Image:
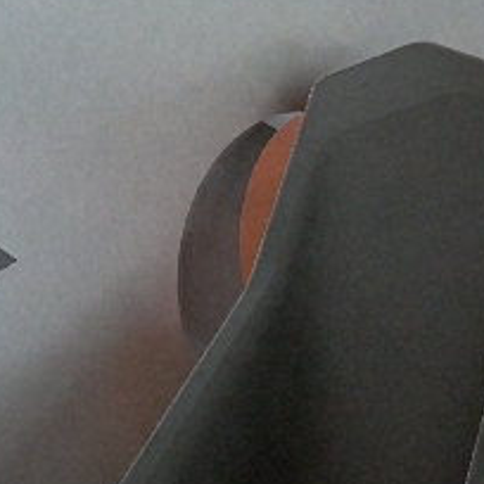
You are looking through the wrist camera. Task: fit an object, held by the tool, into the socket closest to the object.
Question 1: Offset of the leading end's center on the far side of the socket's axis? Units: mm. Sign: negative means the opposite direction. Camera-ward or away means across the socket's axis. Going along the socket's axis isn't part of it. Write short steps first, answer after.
Leading end at (332, 242), socket at (299, 267)
Gap along the axis ≈ 2.8 mm
Pushed straight in, it lands at (311, 240)
Its miss has a component of 9.9 px away from the camera
Scale that way ≈ 7.0 px/mm
Offset = 9.9 / 7.0 = 1.4 mm
=> 1.4
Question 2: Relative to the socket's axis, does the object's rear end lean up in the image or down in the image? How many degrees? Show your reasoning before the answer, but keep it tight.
Leading end at (332, 242)
10 mm back along its center line: (414, 243)
If it were straight, that would be at (408, 249)
The difference has a component of 6.7 px up in the image
At about 10.61 px/mm, that's 6.7 / 10.61 = 0.6 mm
Its rear end leans asin(0.6 / 10) = 3° that way, so its leading end points down in the image
=> up, 3°
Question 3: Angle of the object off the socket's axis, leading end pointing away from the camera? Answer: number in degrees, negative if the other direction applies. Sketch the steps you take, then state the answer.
If it were straight, the object would be seen about 46° from end-on
It's seen about 51° from end-on
Its rear end leans 51 - 46 = 5° away from the camera, so its leading end points towards the camera
=> -5
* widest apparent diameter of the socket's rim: 311 px
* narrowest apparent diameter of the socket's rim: 220 px
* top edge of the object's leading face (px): (339, 108)
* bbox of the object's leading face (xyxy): [238, 106, 410, 378]
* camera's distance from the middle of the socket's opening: 12.2 cm
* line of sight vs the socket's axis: 45°
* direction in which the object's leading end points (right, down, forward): [-0.80, 0.02, 0.60]
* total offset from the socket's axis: 3.2 mm
